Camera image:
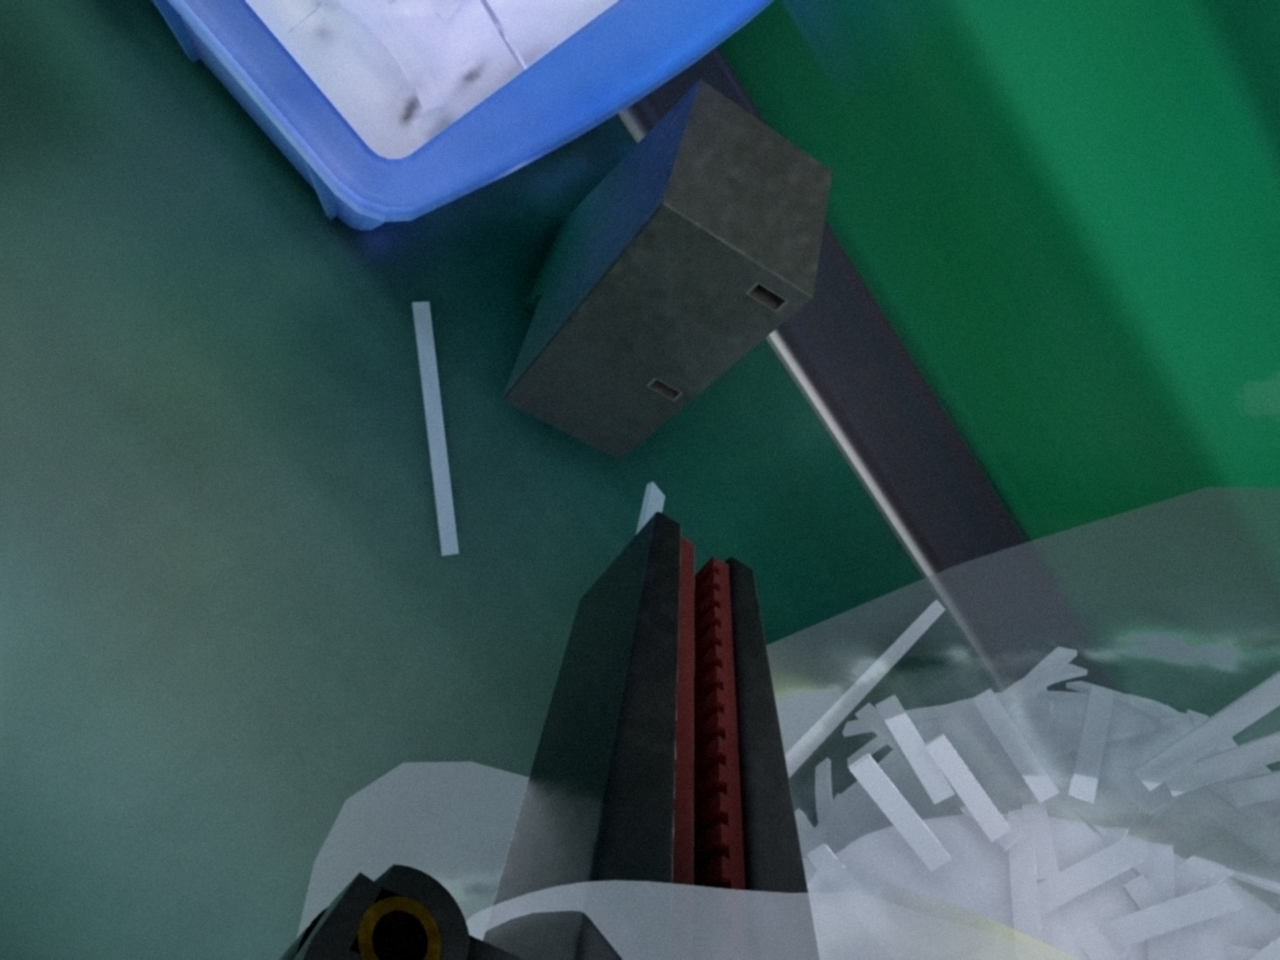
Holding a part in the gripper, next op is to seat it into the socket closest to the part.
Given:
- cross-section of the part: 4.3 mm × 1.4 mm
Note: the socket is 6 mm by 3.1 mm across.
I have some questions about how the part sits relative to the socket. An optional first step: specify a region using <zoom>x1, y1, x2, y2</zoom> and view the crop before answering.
<zoom>570, 360, 790, 580</zoom>
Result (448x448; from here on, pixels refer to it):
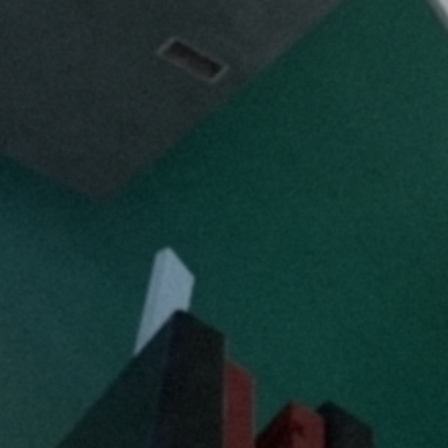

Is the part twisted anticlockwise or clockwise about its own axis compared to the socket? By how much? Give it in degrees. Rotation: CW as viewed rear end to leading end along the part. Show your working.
Across its leading end, its midline runs from [169, 268] to [181, 262]
Matched to the socket, that would run from [171, 269] to [179, 261]
So it's rolled about 21° clockwise
Final answer: 21 deg clockwise

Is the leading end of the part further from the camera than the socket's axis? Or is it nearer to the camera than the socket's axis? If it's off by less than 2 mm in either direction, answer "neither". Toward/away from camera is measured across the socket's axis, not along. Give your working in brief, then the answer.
Leading end at [175, 265], socket at [192, 60]
Gap along the axis ≈ 25.2 mm
Pushed straight in, it lands at [224, 65]
Its miss has a component of 2.6 px nearer to the camera
Scale that way ≈ 6.02 px/mm
Offset = 2.6 / 6.02 = 0.4 mm
Final answer: neither

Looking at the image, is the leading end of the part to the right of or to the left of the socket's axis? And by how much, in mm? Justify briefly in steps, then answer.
Leading end at [175, 265], socket at [192, 60]
Gap along the axis ≈ 25.2 mm
Pushed straight in, it lands at [224, 65]
Its miss has a component of 32.4 px to the right
Scale that way ≈ 9.62 px/mm
Offset = 32.4 / 9.62 = 3.4 mm
Final answer: 3.4 mm right

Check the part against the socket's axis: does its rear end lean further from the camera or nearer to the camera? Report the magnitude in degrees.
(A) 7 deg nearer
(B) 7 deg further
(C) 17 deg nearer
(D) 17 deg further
C
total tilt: 17 deg
